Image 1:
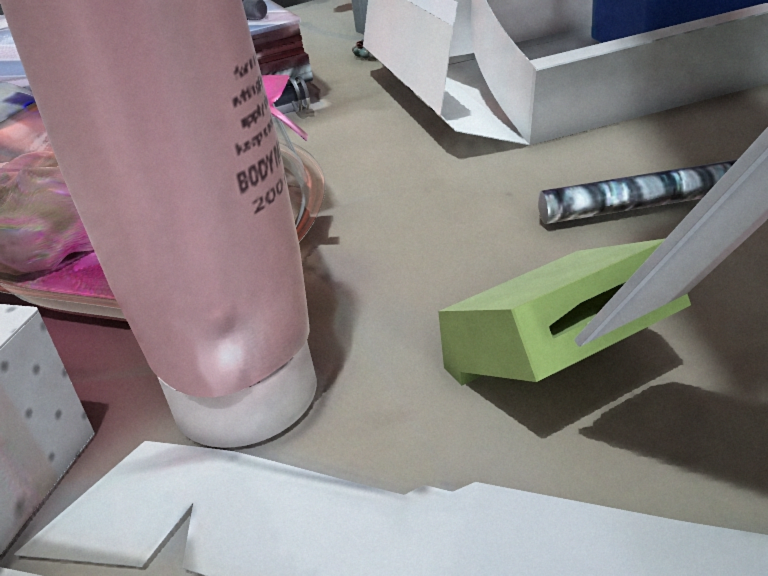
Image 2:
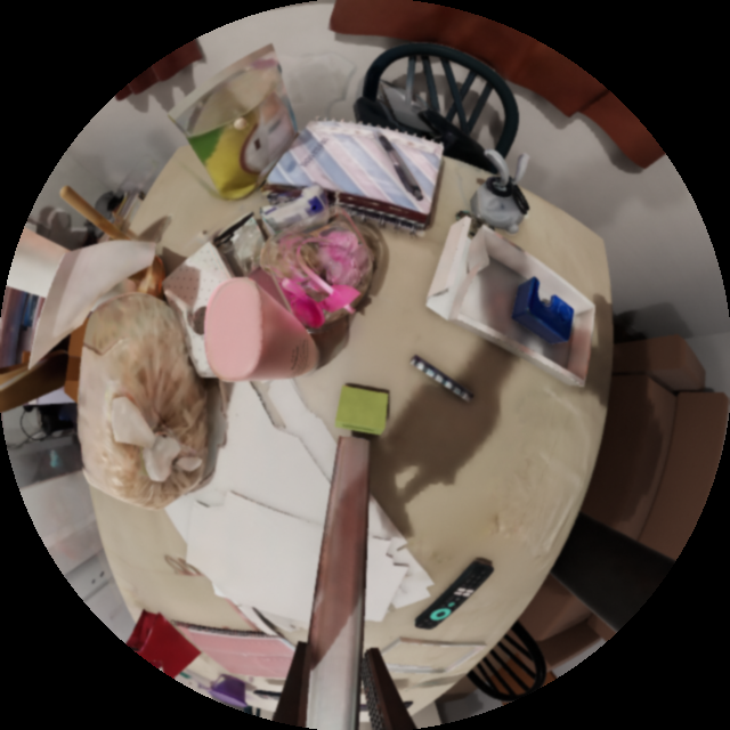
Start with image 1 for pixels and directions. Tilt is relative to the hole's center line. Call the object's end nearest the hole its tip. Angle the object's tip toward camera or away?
toward
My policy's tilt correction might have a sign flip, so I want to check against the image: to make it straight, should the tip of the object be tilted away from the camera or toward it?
The tip should be tilted toward the camera.
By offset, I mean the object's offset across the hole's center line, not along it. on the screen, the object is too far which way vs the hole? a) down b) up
a
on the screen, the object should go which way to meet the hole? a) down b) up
b
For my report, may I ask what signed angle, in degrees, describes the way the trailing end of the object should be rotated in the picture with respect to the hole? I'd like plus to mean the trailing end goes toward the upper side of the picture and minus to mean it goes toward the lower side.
-26°
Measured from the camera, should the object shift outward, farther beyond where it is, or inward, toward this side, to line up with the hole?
Outward
